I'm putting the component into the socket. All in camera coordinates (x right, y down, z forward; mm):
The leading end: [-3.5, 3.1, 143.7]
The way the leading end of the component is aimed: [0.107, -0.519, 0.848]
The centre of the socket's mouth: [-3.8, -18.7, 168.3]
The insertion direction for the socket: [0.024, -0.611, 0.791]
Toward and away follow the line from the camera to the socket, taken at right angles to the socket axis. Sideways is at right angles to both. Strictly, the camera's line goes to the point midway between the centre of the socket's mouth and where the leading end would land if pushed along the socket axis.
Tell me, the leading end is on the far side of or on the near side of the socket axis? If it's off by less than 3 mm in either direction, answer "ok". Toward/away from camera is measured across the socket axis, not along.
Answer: ok
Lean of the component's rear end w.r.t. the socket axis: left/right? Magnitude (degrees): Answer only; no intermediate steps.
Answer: Left, 5°
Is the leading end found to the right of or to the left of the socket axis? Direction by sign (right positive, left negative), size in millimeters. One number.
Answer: 1.2
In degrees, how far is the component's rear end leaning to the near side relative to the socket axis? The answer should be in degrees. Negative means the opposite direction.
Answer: 6
